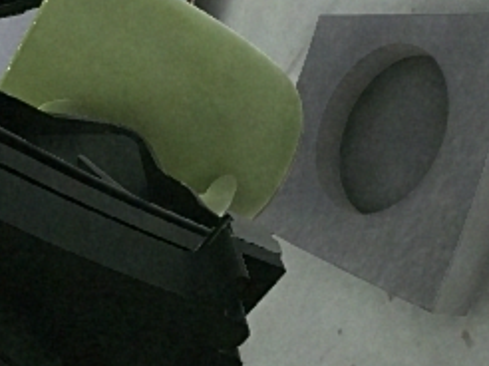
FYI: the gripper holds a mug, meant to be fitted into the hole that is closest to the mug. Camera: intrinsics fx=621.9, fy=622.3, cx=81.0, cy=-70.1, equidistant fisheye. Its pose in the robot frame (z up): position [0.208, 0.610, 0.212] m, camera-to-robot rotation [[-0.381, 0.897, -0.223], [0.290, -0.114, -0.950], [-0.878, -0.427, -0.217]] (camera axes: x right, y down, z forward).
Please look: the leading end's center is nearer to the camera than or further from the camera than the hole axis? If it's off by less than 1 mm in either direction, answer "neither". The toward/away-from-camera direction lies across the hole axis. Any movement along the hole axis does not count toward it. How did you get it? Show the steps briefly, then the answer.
Leading end at [262, 163], hole at [377, 126]
Gap along the axis ≈ 42.1 mm
Pushed straight in, it lands at [336, 187]
Its miss has a component of 14.9 px further from the camera
Scale that way ≈ 1.61 px/mm
Offset = 14.9 / 1.61 = 9.3 mm
=> further
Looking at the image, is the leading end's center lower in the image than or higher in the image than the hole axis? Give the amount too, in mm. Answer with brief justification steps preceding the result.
Leading end at [262, 163], hole at [377, 126]
Gap along the axis ≈ 42.1 mm
Pushed straight in, it lands at [336, 187]
Its miss has a component of 71.0 px toward the bottom of the picture
Scale that way ≈ 2.41 px/mm
Offset = 71.0 / 2.41 = 29.5 mm
=> 29.5 mm lower
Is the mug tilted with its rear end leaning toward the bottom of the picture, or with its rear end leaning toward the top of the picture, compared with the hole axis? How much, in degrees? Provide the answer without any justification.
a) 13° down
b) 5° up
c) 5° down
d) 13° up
b
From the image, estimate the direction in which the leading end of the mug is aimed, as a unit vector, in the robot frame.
[0.10, 0.25, -0.96]
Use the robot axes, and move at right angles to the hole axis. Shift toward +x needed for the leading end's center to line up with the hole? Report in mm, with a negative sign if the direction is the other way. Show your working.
Move toward the bottom of the picture ≈ -29.4 mm, along [1.00, -0.05, 0.00]
Move further from the camera ≈ -9.3 mm, along [-0.05, -1.00, 0.00]
x: -29.4 × 1.0 + -9.3 × -0.05 = -28.9 mm
=> -28.9
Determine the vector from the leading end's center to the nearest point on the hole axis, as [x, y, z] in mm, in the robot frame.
[-28.9, 10.8, 0.0]
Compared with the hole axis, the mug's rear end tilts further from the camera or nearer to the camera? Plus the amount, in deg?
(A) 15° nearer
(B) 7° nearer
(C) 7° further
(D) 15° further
D
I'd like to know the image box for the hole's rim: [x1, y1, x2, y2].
[315, 42, 448, 214]
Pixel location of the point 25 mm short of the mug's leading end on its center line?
[208, 136]
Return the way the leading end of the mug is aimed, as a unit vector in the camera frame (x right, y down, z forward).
[0.88, 0.48, -0.05]
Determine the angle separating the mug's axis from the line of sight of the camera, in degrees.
68
